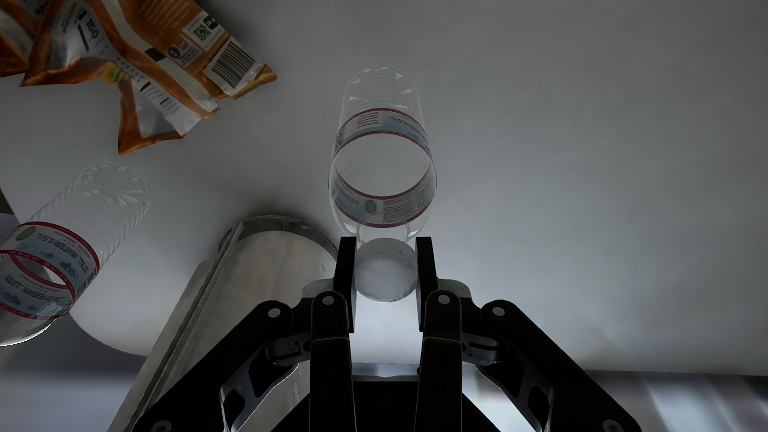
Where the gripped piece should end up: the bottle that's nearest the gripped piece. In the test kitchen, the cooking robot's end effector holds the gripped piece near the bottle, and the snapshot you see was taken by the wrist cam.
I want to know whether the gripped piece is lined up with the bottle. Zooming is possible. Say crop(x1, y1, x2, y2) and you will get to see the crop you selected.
crop(330, 190, 470, 330)
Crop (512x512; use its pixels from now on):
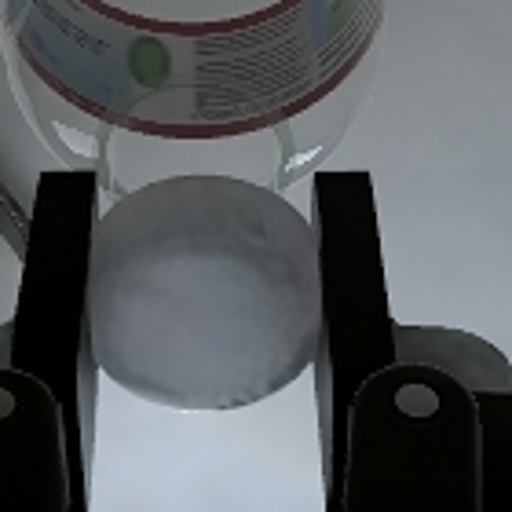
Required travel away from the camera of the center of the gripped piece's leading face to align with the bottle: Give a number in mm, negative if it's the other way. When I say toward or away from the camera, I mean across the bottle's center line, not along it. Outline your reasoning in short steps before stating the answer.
Leading end at (203,266), bottle at (192,204)
Gap along the axis ≈ 20.2 mm
Pushed straight on, it lands at (205,163)
Its miss has a component of 41.4 px closer to the camera
Scale that way ≈ 6.04 px/mm
Offset = 41.4 / 6.04 = 6.9 mm
Answer: 6.9
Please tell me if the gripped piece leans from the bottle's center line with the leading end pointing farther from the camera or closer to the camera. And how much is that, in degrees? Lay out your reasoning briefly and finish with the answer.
Leading end at (203,266)
10 mm back along its center line: (202,323)
If it were straight, that would be at (202,324)
The difference has a component of 0.3 px closer to the camera
At about 6.49 px/mm, that's 0.3 / 6.49 = 0.0 mm
Its rear end leans asin(0.0 / 10) = 0° that way
Answer: 0°
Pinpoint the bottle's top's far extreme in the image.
(191,270)
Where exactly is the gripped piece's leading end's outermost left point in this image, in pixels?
(84,264)
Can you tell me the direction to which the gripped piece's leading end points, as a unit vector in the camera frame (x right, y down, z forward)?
[0.01, -0.57, 0.82]
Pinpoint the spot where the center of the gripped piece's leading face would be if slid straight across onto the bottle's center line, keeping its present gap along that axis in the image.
(190,308)
